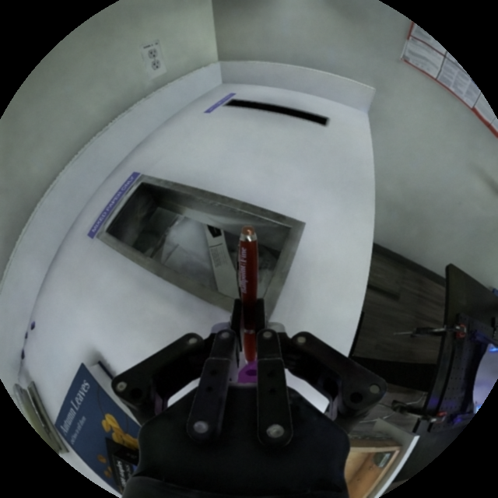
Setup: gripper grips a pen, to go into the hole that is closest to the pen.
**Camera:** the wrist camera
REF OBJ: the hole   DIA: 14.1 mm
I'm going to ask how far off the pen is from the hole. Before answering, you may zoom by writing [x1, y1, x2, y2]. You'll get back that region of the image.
[210, 290, 310, 390]
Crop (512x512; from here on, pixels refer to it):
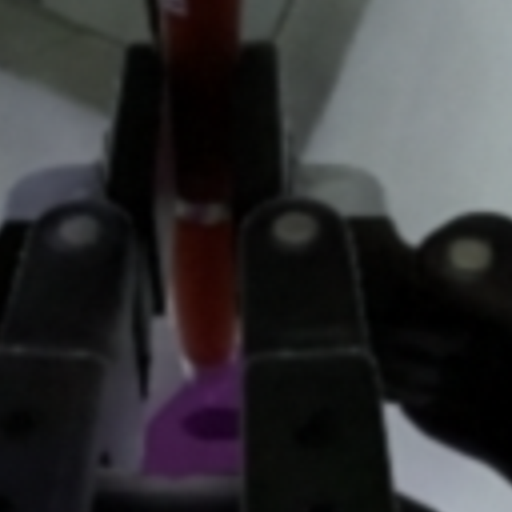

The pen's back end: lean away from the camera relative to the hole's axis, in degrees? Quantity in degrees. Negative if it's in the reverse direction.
-27

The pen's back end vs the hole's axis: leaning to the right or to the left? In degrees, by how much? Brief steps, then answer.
Leading end at [209, 396]
50 mm back along its center line: [208, 211]
If it were straight, that would be at [211, 148]
The difference has a component of 1.9 px to the left
At about 5.96 px/mm, that's 1.9 / 5.96 = 0.3 mm
Its back end leans asin(0.3 / 50) = 0° that way
Answer: 0°

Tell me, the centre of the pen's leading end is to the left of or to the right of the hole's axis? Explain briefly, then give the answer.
Leading end at [209, 396], hole at [219, 423]
Gap along the axis ≈ 2.9 mm
Pushed straight in, it lands at [209, 409]
Its miss has a component of 10.1 px to the left
Scale that way ≈ 5.4 px/mm
Offset = 10.1 / 5.4 = 1.9 mm
Answer: left

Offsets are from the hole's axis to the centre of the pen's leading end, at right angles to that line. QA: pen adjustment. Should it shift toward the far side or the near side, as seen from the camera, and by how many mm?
Near side, 6.3 mm

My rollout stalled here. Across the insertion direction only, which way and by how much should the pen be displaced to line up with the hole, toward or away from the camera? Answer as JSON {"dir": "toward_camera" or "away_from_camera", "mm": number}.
{"dir": "toward_camera", "mm": 6.3}
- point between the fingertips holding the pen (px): [203, 92]
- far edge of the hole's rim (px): [219, 407]
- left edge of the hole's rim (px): [180, 423]
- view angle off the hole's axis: 62°
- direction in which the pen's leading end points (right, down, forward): [0.01, 0.95, 0.32]
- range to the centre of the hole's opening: 19.4 cm
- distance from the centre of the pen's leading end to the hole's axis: 6.5 mm
